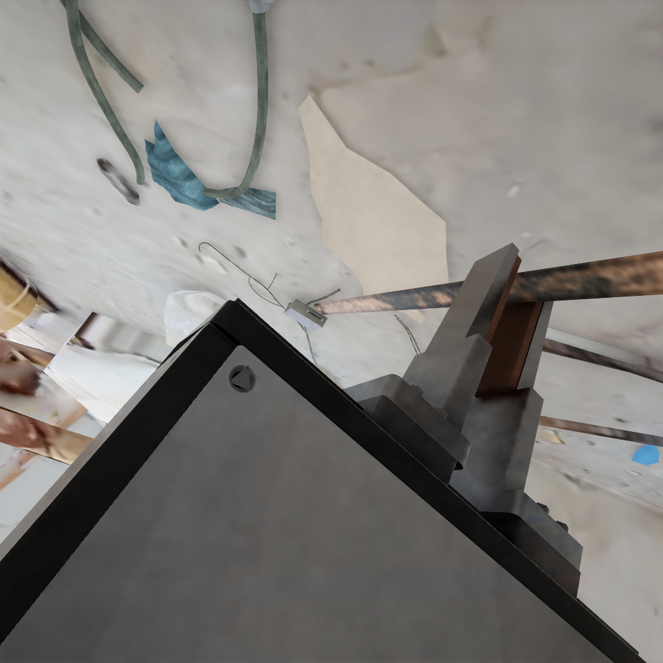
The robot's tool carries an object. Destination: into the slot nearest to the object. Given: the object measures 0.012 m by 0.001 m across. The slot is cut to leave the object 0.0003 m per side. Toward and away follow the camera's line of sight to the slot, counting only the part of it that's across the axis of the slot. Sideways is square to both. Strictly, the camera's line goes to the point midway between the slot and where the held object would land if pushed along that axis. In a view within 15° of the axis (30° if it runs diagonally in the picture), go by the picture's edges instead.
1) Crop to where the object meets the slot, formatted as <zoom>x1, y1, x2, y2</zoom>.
<zoom>270, 240, 370, 340</zoom>
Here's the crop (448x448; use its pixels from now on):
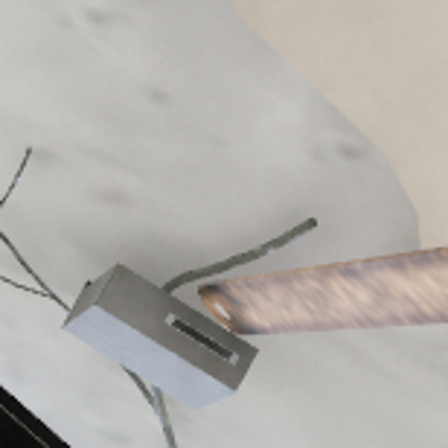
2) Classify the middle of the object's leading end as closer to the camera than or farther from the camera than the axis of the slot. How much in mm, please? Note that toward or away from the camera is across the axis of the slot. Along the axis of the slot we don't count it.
Farther, 3.5 mm
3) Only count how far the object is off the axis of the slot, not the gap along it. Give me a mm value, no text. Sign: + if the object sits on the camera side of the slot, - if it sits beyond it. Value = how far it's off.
-3.5
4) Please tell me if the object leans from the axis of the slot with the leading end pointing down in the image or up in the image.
Up
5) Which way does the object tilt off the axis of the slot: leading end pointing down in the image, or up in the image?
Up
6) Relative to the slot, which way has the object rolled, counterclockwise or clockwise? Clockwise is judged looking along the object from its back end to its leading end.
Clockwise
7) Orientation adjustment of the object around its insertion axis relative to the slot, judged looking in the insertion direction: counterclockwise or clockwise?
counterclockwise
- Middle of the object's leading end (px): (212, 310)
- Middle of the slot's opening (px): (202, 339)
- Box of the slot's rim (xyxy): [171, 317, 233, 360]
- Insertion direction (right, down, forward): [-0.31, 0.11, 0.95]
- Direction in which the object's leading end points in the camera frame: [-0.31, -0.02, 0.95]
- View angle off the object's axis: 17 deg
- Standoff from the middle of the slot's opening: 2.9 mm
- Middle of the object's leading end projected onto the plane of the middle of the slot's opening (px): (208, 312)
